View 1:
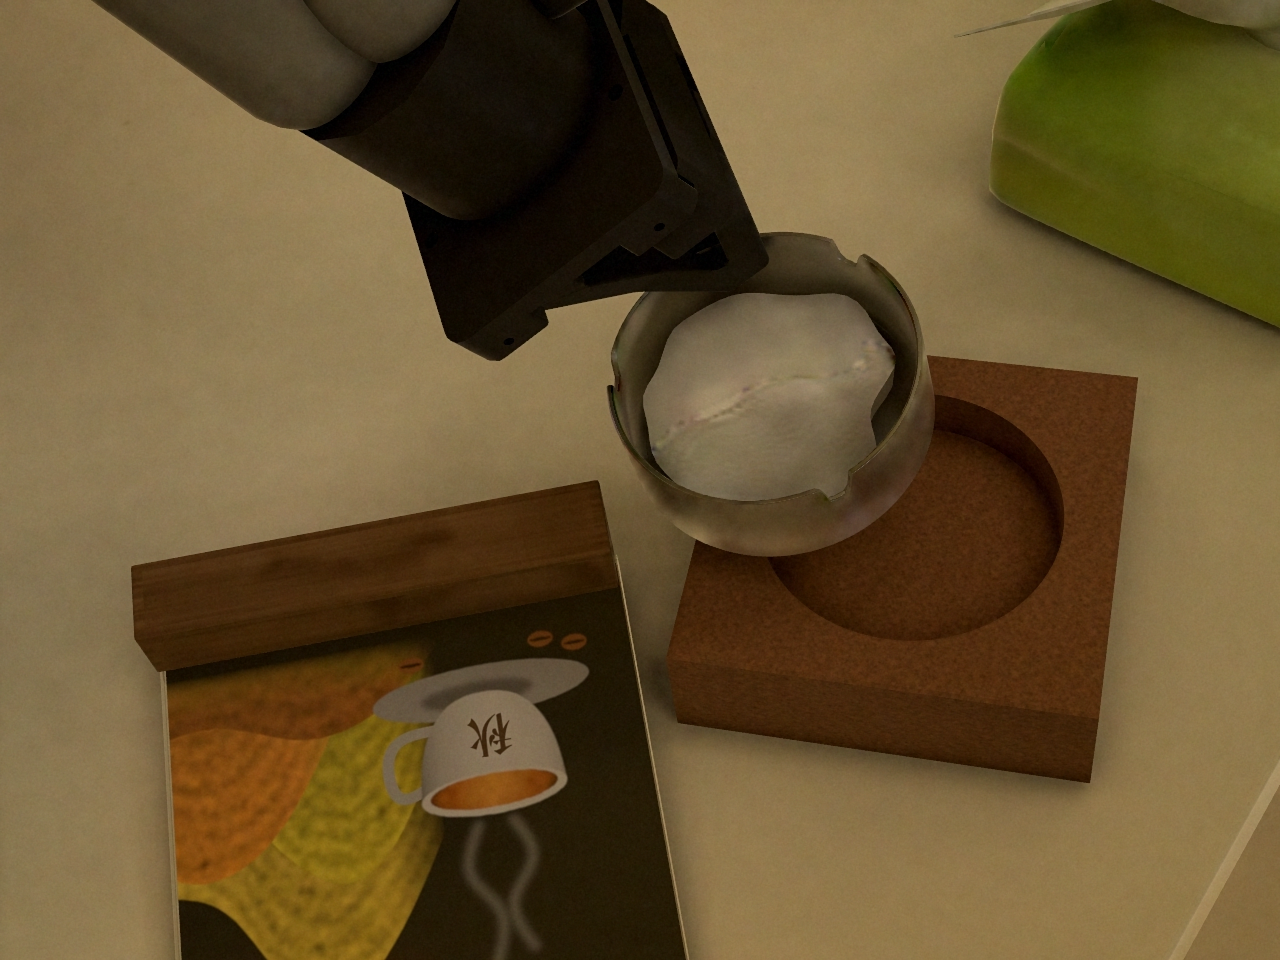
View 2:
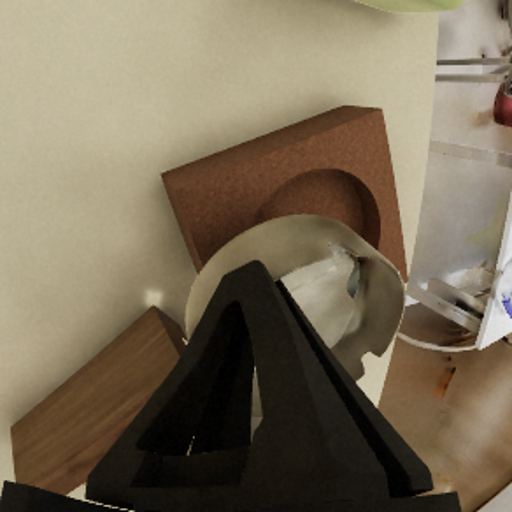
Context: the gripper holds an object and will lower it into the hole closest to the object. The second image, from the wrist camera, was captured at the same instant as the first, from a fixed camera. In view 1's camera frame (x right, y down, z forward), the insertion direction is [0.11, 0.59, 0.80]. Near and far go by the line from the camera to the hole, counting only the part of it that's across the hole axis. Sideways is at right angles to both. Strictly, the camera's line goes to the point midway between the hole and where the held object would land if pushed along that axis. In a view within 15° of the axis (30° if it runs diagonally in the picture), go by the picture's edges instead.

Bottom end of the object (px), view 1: (782, 422)
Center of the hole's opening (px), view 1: (910, 511)
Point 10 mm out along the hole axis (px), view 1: (910, 490)
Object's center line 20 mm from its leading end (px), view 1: (769, 384)
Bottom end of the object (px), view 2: (281, 299)
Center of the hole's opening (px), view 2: (317, 249)
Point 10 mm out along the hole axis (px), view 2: (328, 256)
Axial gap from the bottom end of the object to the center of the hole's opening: 28.0 mm
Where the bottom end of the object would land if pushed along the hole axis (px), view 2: (254, 272)
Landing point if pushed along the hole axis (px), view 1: (787, 484)
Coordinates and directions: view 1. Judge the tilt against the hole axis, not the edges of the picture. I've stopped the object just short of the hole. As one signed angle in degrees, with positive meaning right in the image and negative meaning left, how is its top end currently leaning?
-7°
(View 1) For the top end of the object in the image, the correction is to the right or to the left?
right
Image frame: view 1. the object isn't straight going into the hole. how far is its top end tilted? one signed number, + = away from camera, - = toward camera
-7°
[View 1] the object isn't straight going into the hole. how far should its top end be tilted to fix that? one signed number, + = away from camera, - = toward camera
+7°
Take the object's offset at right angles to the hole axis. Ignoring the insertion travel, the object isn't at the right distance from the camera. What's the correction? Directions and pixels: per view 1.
Bring it closer to the camera.
